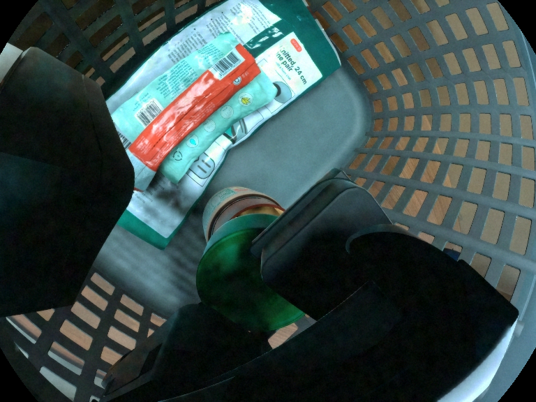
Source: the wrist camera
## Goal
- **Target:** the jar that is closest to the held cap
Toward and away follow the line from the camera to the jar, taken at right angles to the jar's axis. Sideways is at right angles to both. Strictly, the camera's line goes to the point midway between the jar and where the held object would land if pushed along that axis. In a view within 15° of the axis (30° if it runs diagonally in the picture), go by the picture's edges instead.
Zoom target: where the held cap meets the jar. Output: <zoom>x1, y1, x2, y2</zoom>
<zoom>140, 140, 350, 350</zoom>
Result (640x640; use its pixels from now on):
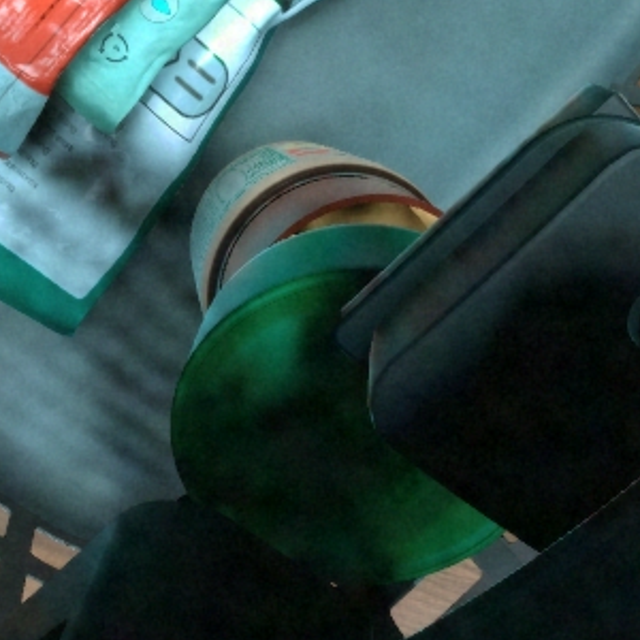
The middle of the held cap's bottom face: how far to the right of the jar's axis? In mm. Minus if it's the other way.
-9.1
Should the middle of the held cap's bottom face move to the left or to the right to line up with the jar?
right
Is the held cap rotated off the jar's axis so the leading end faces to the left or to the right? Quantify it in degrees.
right, 15°
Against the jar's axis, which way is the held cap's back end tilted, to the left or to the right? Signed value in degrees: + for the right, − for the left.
-15
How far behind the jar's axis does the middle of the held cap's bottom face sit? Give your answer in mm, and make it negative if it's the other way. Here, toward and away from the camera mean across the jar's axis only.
1.5
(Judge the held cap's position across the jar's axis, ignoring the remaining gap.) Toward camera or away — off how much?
1.5 mm away from the camera.
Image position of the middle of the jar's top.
[371, 329]
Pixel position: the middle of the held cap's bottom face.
[361, 384]
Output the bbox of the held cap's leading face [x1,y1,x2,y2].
[195, 222, 525, 511]
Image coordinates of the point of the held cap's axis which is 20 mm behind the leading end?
[365, 441]
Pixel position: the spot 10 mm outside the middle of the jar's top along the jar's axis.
[388, 347]
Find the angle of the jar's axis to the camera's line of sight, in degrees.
30°
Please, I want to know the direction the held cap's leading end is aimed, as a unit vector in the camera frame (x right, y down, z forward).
[-0.08, -0.20, 0.98]
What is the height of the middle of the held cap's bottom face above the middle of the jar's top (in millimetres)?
12.0 mm
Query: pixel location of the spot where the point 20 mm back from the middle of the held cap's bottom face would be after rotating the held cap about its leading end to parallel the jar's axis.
[399, 434]
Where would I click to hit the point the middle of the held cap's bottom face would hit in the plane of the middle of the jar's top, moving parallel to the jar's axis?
[342, 360]
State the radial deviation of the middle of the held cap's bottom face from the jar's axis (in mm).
9.2 mm
